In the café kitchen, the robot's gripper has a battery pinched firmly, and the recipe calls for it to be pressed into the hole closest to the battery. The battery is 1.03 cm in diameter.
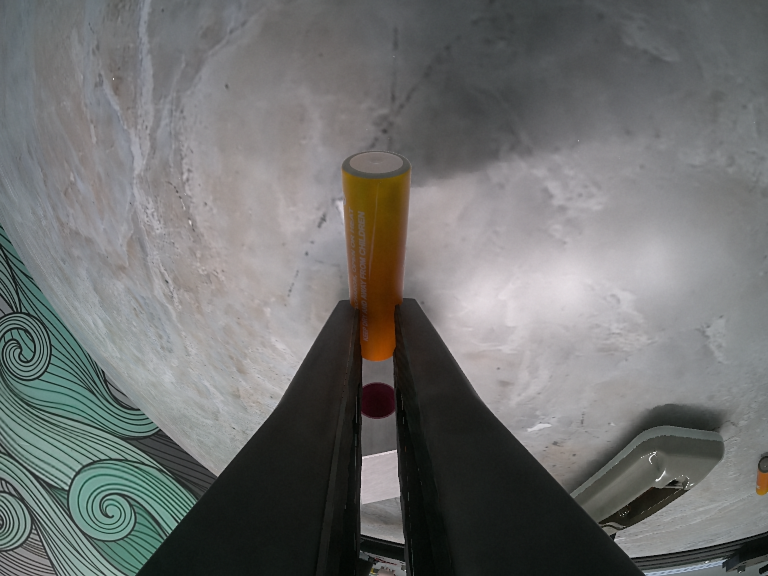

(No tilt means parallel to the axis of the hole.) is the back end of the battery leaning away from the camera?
no

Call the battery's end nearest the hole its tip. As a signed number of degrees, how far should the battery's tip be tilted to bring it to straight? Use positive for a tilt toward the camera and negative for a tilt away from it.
+4.5°

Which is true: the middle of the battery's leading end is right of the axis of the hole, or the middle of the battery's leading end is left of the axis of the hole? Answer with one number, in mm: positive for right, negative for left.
0.1

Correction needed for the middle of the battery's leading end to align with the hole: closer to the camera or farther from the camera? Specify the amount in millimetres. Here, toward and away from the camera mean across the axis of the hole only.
2.3 mm farther

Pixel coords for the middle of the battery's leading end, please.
(376, 346)

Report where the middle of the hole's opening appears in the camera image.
(377, 399)

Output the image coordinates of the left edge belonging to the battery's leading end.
(354, 347)

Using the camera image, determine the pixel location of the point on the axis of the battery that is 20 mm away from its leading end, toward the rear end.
(376, 282)

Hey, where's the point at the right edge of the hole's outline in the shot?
(397, 399)

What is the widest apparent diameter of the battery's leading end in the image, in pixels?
44

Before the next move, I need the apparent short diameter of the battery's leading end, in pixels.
35

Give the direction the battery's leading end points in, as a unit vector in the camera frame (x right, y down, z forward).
[-0.01, 0.72, 0.69]

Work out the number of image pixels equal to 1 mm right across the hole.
3.5

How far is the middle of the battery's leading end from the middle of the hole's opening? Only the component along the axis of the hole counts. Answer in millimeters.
26.0 mm

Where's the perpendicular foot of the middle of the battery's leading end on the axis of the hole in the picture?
(375, 339)

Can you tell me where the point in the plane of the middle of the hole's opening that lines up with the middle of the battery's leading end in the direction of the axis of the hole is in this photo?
(377, 406)
